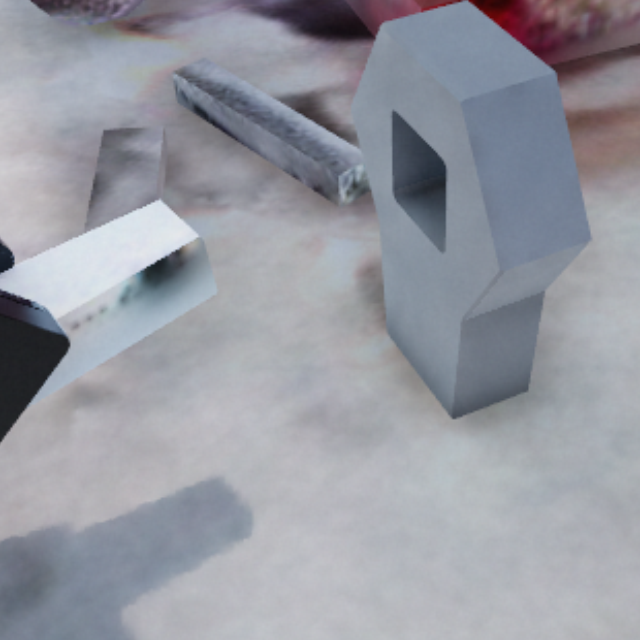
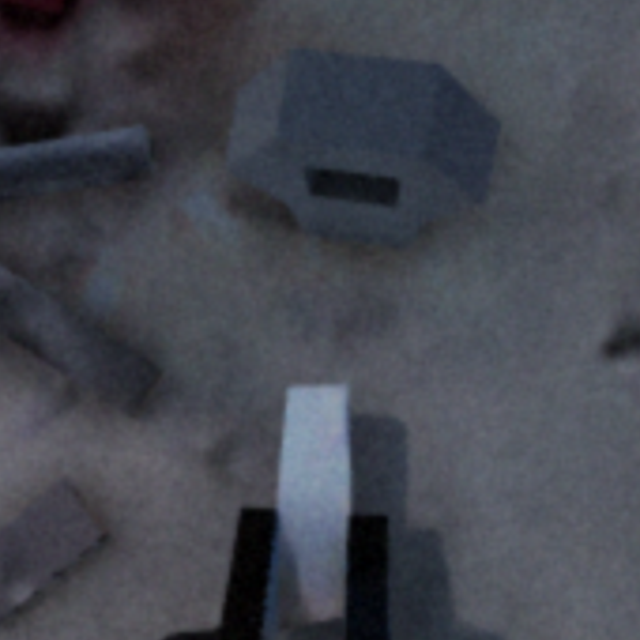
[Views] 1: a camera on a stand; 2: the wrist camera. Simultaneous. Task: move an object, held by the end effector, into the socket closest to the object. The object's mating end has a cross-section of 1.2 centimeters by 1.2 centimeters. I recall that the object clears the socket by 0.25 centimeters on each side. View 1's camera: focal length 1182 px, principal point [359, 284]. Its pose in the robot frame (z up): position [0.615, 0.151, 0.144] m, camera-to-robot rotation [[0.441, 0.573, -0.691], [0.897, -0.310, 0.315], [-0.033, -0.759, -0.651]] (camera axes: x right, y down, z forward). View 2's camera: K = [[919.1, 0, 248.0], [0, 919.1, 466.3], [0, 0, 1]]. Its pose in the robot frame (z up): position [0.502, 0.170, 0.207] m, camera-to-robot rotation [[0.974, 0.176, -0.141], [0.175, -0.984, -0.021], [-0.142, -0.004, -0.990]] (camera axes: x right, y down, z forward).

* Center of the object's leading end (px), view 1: [192, 245]
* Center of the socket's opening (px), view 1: [418, 181]
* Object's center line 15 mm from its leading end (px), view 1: [96, 295]
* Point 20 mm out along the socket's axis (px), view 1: [296, 220]
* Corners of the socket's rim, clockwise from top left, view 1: [391, 106], [447, 163], [445, 257], [392, 197]
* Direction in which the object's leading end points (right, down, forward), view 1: [0.82, -0.47, 0.33]
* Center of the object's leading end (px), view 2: [319, 382]
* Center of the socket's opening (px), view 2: [352, 187]
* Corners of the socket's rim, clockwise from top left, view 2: [302, 165], [400, 178], [398, 207], [309, 195]
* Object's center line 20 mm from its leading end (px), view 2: [315, 492]
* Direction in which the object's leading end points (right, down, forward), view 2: [0.03, -0.99, -0.12]
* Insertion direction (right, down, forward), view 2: [0.17, -0.98, -0.02]
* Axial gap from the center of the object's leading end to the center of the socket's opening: 35.9 mm
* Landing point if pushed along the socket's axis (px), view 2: [354, 184]
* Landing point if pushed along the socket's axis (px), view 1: [419, 172]
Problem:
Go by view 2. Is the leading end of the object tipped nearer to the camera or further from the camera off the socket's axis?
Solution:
Nearer
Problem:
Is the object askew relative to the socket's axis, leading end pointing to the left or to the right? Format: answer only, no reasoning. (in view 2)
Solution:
Left
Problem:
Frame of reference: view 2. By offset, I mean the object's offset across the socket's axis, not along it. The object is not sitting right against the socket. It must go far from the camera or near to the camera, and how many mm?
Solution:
Far from the camera, by 1.9 mm.
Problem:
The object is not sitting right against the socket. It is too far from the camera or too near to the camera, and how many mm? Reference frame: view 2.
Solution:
Too near to the camera, by 1.9 mm.
